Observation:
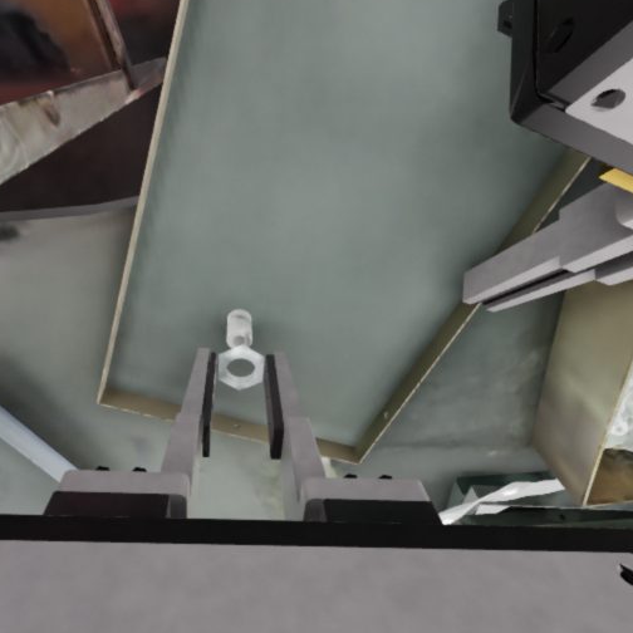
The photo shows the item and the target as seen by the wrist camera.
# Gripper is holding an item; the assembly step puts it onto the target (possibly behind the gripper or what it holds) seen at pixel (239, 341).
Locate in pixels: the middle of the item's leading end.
(241, 365)

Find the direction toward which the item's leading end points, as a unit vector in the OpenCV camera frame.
[-0.01, -0.53, 0.85]

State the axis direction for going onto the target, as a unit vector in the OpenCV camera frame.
[-0.02, -0.57, 0.82]

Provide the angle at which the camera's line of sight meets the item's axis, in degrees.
35°

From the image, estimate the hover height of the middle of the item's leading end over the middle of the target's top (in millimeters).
20.5 mm

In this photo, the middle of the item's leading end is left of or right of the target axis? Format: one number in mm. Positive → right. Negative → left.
0.6

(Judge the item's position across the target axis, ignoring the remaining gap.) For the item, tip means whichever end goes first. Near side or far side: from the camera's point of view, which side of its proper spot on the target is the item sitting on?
Near side

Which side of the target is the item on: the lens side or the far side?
the lens side

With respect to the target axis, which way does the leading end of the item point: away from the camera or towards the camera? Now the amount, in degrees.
away, 3°
